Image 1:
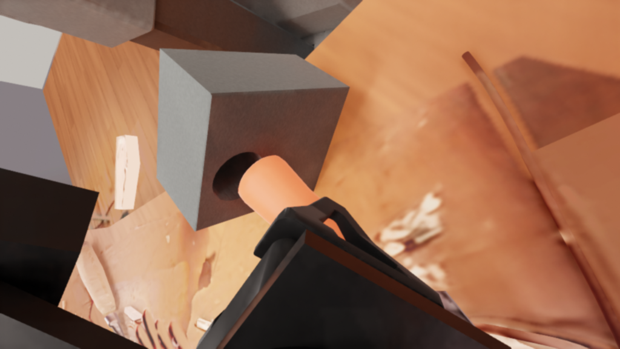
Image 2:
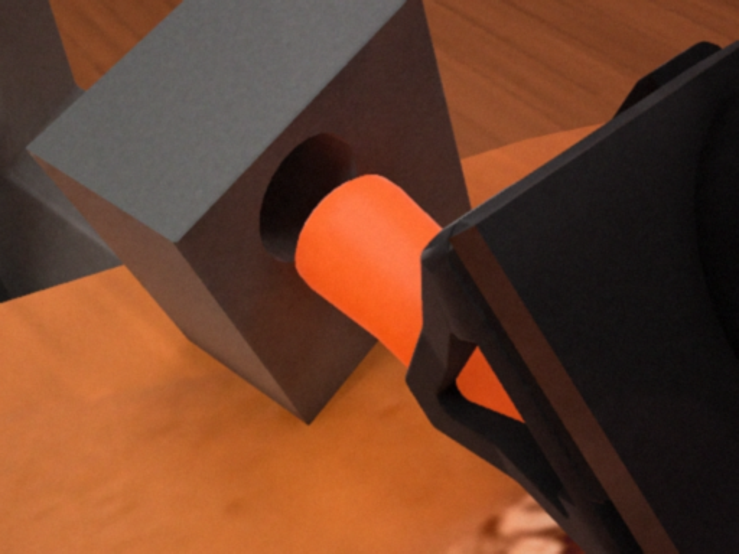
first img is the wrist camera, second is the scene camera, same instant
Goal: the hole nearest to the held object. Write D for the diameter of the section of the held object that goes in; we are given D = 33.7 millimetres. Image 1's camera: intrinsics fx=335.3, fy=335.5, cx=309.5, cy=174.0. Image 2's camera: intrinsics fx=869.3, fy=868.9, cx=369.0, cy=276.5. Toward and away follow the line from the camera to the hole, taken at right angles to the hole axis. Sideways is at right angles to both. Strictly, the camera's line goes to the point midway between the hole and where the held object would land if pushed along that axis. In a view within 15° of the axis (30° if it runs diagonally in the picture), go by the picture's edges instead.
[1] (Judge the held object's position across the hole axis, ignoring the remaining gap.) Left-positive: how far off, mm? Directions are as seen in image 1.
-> -9 mm
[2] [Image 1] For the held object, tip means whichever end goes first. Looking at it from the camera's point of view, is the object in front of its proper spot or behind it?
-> behind
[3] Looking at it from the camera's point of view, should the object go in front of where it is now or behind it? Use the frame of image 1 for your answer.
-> front
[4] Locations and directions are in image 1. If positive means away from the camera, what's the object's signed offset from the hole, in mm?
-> +5 mm
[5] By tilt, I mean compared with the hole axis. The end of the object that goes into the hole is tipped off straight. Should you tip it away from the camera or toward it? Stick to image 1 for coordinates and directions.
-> away
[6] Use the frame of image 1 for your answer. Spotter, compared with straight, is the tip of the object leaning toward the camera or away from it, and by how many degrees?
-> Toward the camera, 12°
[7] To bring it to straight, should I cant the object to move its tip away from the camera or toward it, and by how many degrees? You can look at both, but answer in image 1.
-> Tip away from the camera, 12°
